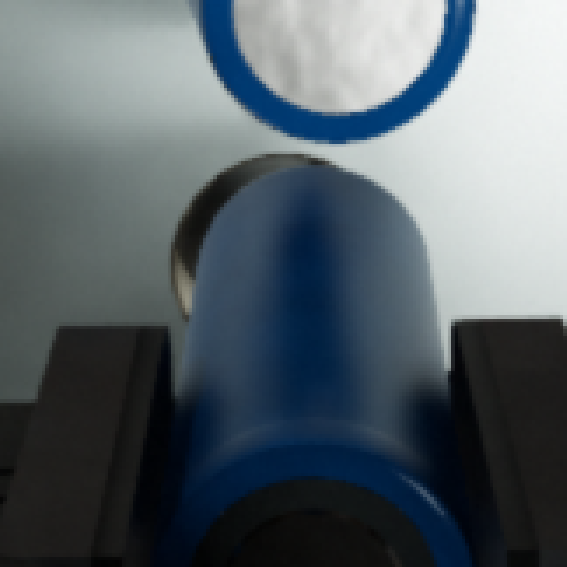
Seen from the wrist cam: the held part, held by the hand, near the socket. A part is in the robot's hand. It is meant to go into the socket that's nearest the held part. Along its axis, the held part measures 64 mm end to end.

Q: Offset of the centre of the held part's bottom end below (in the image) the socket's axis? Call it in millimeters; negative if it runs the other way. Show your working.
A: Leading end at [314, 274], socket at [284, 263]
Gap along the axis ≈ 18.9 mm
Pushed straight in, it lands at [289, 219]
Its miss has a component of 44.4 px toward the top of the picture
Scale that way ≈ 11.41 px/mm
Offset = 44.4 / 11.41 = 3.9 mm
=> -3.9

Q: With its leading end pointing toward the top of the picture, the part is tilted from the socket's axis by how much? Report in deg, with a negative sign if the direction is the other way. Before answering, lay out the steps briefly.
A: Leading end at [314, 274]
50 mm back along its center line: [313, 506]
If it were straight, that would be at [406, 485]
The difference has a component of 20.1 px toward the bottom of the picture
At about 16.02 px/mm, that's 20.1 / 16.02 = 1.3 mm
Its tail end leans asin(1.3 / 50) = 1° that way, so its leading end points toward the top of the picture
=> 1

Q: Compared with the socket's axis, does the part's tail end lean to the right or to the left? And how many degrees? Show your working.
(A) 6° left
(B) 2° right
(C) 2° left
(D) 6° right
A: Leading end at [314, 274]
50 mm back along its center line: [313, 506]
If it were straight, that would be at [406, 485]
The difference has a component of 92.2 px to the left
At about 16.76 px/mm, that's 92.2 / 16.76 = 5.5 mm
Its tail end leans asin(5.5 / 50) = 6° that way, so its leading end points to the right
=> A

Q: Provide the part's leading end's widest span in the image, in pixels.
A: 233

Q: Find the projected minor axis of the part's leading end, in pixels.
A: 222

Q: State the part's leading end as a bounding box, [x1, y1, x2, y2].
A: [197, 161, 430, 385]

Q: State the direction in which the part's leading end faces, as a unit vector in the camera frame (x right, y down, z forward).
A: [0.02, -0.25, 0.97]

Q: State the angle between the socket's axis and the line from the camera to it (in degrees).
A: 15

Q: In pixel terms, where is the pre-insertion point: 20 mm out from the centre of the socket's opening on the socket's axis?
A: [309, 327]

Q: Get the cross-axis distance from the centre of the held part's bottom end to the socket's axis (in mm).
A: 3.9
